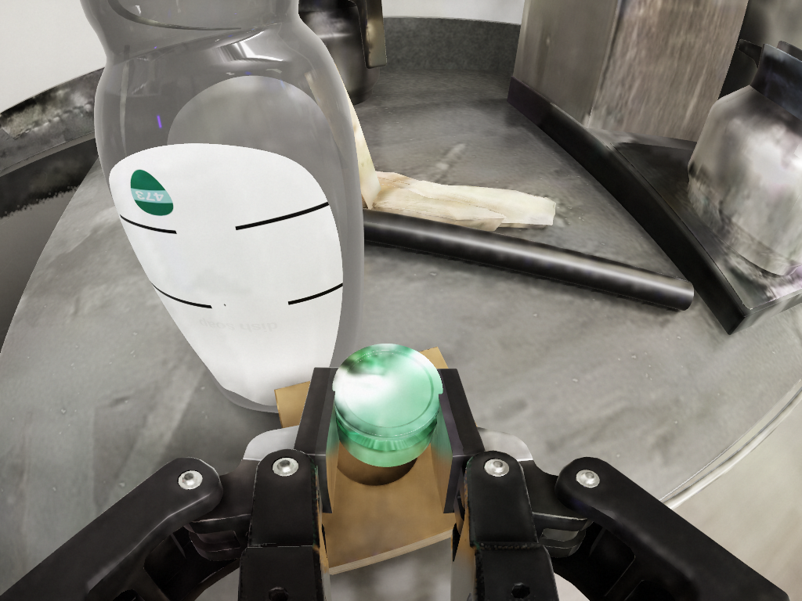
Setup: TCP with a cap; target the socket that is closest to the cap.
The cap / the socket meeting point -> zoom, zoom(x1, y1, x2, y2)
zoom(270, 310, 500, 540)
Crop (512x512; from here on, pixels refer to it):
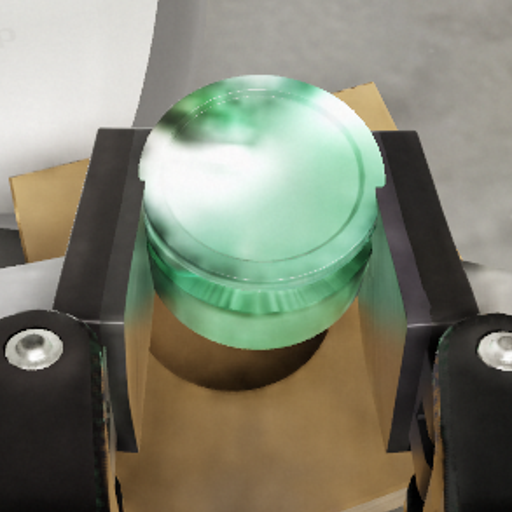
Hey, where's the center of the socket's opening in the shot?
[232, 295]
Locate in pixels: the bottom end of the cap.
[256, 247]
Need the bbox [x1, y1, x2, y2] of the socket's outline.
[131, 206, 334, 391]
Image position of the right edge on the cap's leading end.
[368, 244]
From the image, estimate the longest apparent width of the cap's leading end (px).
222 px
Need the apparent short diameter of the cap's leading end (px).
195 px
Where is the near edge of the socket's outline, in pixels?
[234, 391]
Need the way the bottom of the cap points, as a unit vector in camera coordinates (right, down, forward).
[-0.05, 0.70, 0.71]
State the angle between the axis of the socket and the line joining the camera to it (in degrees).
21°
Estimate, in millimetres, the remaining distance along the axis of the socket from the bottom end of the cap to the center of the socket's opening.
24.6 mm
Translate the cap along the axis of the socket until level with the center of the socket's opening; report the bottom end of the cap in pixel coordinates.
[256, 309]
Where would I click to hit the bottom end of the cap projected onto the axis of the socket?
[228, 230]
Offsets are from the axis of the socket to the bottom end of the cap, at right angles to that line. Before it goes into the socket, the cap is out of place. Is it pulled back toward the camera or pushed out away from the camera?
Pulled back
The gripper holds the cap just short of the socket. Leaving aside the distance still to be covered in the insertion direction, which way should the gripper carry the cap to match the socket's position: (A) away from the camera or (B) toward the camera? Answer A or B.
A
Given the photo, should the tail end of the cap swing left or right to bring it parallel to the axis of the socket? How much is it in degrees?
left, 1°
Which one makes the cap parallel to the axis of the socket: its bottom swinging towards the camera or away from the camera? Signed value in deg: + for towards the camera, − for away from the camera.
-3
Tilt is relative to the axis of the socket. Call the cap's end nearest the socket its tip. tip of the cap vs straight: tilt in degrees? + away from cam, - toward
-3°
